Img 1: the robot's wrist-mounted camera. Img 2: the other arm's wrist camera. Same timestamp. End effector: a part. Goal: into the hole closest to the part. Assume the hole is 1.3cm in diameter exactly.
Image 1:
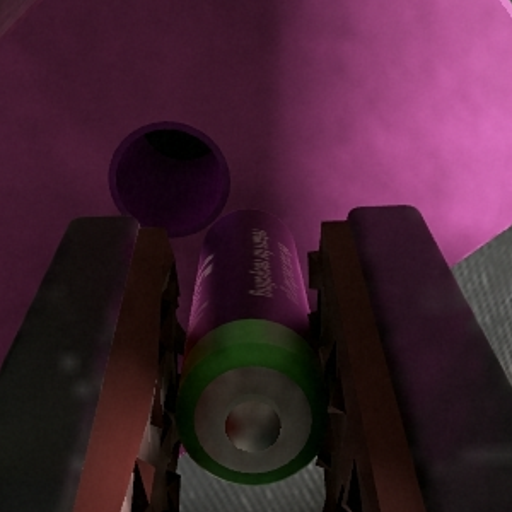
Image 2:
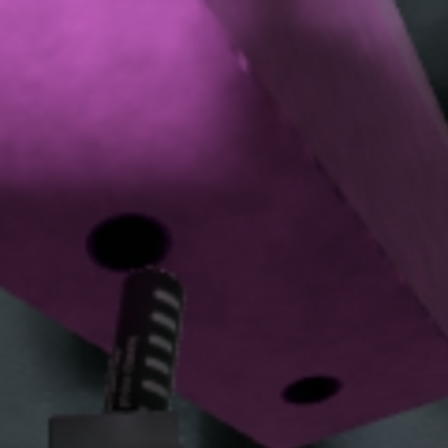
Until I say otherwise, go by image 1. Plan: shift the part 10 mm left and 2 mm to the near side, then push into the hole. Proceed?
Not yet. Swing the part's back end 10.3° to the far side, pivoting on its leading end. Then make that move, and push it straight in.
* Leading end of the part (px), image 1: (248, 253)
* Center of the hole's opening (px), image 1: (169, 181)
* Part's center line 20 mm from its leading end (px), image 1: (249, 310)
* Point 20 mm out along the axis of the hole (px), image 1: (153, 250)
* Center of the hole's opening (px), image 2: (128, 245)
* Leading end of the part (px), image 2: (153, 288)
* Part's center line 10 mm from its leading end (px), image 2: (144, 349)
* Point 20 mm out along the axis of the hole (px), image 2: (134, 359)
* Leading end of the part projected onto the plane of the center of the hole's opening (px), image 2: (148, 201)
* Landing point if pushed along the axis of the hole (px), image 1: (249, 205)

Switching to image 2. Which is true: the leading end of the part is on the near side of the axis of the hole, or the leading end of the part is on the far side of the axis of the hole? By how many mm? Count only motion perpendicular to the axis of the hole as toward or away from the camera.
9 mm to the near side

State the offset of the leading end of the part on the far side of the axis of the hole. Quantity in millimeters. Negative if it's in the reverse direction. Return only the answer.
-9
